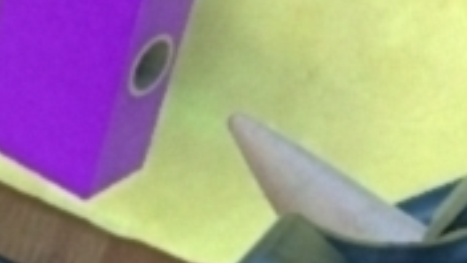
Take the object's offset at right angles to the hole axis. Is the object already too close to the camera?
Yes
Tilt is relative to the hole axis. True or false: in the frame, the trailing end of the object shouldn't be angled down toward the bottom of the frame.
True
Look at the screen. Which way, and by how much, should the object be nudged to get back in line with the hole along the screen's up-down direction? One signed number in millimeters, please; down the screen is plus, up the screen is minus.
-2.4 mm
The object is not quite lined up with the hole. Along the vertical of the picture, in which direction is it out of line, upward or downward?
Downward
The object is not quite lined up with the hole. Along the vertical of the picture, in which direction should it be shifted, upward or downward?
Upward
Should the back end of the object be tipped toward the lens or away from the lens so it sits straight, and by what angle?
Away from the lens, 5°
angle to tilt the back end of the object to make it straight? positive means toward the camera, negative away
-5°
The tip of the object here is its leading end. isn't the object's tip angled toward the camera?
no
